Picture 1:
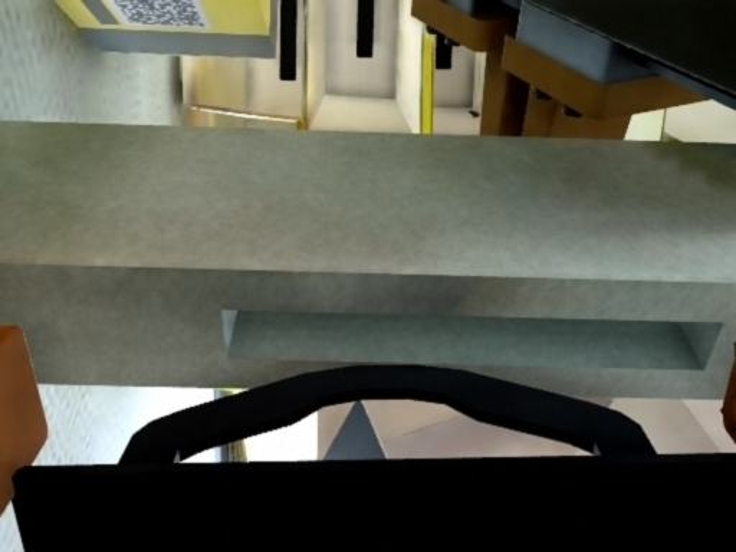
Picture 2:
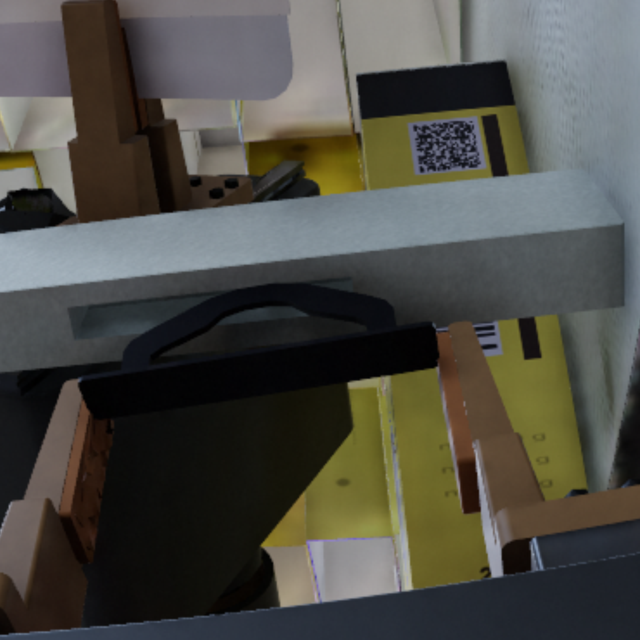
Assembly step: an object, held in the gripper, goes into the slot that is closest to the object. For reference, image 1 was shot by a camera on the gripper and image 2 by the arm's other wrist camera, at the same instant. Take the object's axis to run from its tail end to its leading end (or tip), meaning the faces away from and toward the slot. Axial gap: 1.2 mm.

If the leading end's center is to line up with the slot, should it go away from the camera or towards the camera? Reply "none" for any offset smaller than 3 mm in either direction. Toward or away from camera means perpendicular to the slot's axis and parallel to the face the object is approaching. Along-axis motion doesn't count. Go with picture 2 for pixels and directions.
Away
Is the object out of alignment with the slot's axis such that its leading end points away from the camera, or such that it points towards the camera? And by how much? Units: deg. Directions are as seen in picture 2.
Towards, 13°
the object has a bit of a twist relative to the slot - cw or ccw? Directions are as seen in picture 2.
ccw
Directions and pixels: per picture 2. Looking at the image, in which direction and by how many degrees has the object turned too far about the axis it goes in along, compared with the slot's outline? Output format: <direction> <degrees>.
counterclockwise 3
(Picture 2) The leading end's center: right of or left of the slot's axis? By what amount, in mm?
Right, 8 mm
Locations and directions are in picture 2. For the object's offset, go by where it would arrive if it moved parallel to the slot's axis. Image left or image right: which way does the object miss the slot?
Image right
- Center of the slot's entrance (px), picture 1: [470, 341]
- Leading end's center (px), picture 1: [383, 370]
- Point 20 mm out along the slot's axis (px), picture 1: [495, 483]
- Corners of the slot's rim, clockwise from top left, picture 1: [221, 309], [723, 322], [704, 370], [226, 358]
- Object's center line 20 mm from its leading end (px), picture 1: [386, 480]
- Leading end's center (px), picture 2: [256, 288]
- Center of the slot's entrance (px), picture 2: [209, 309]
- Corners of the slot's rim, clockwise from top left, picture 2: [67, 307], [351, 276], [355, 310], [74, 340]
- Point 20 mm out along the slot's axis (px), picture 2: [200, 356]
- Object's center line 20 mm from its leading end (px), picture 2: [257, 357]
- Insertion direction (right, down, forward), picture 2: [0.00, -0.41, 0.91]
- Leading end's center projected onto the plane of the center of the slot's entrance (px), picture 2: [257, 286]
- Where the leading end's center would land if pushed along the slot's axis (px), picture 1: [383, 363]
